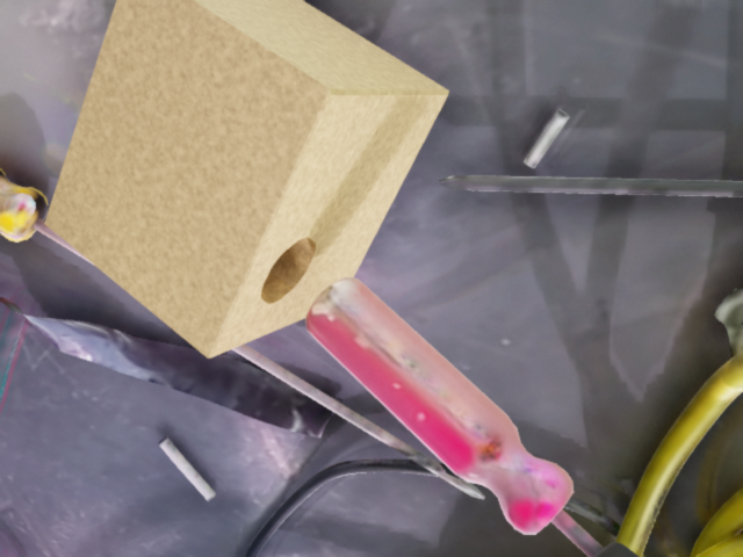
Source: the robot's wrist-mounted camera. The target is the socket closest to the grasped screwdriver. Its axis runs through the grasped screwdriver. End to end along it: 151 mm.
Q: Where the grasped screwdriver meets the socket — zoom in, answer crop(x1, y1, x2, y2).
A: crop(180, 60, 630, 510)
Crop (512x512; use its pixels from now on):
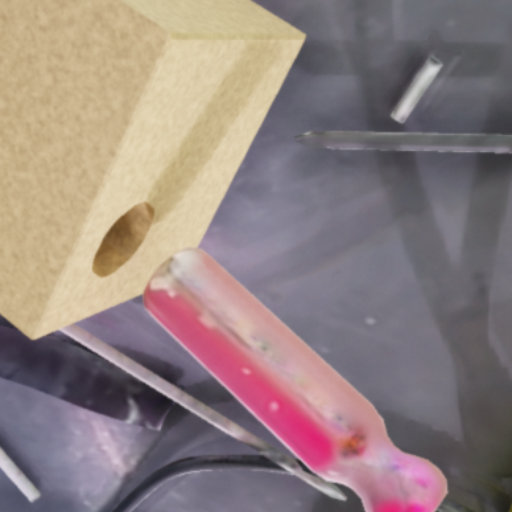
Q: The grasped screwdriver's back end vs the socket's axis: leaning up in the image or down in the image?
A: down
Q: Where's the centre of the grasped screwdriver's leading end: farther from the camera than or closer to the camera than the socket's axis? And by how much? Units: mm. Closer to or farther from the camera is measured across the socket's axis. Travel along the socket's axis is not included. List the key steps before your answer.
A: Leading end at (162, 269), socket at (124, 239)
Gap along the axis ≈ 8.2 mm
Pushed straight in, it lands at (131, 245)
Its miss has a component of 9.5 px farther from the camera
Scale that way ≈ 1.9 px/mm
Offset = 9.5 / 1.9 = 5.0 mm
=> 5.0 mm farther
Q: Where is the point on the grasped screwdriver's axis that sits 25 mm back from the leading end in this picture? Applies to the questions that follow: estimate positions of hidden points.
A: (253, 354)
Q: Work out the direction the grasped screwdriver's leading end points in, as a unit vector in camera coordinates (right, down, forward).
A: [-0.71, -0.64, 0.29]
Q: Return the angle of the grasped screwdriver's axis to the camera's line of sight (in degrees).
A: 71
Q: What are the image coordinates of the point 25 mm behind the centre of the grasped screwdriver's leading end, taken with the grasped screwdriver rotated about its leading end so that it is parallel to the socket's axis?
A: (262, 343)
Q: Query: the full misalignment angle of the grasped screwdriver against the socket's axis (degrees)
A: 6
